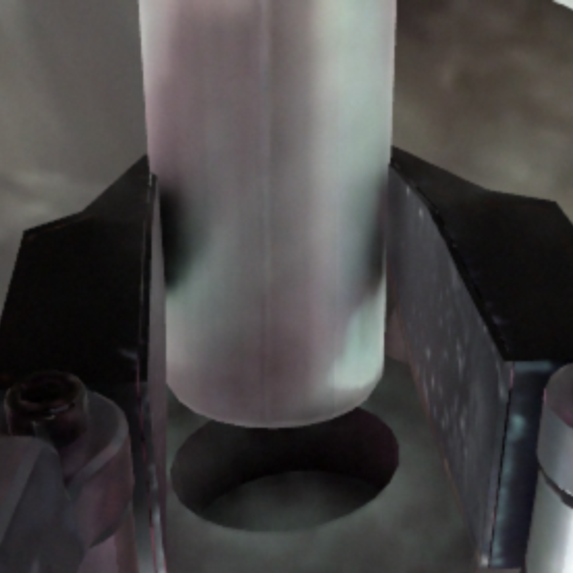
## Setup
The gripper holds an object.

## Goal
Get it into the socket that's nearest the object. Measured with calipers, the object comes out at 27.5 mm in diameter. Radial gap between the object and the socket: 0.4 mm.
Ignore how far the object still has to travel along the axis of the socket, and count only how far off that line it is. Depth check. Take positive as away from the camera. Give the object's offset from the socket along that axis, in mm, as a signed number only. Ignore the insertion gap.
+6.4
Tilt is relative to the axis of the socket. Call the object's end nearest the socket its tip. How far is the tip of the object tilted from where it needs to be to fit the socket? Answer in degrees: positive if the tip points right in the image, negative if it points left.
-7°
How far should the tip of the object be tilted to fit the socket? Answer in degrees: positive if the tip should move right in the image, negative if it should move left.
+7°
